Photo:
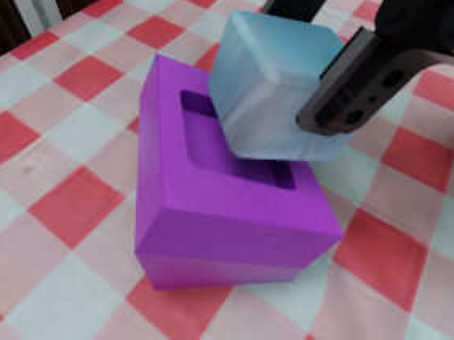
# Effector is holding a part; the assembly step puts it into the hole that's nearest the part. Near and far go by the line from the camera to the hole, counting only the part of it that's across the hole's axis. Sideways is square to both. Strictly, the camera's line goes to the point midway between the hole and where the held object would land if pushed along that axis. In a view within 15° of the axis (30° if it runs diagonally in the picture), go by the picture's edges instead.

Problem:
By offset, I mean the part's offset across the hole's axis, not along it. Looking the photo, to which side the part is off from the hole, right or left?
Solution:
Right
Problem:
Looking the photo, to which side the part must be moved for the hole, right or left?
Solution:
Left
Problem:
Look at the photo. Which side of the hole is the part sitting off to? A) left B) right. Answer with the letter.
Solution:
B
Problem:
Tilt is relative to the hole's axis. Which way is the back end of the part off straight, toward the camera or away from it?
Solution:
Toward the camera, by 8°.
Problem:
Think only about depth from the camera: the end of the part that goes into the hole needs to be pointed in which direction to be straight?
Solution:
Toward the camera
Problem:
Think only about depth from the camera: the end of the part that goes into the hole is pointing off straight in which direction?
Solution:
Away from the camera
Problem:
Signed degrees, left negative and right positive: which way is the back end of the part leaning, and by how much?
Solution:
-7°
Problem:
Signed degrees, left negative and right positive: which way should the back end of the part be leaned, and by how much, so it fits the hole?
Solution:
+7°
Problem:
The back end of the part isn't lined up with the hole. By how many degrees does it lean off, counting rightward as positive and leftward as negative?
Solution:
-7°
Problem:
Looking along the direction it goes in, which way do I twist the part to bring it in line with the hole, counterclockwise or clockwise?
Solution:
Twist it 6° clockwise.
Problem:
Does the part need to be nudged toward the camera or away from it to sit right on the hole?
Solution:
Toward it
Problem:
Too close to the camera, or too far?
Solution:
Too far.
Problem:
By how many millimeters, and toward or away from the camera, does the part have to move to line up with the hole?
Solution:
12 mm toward the camera.
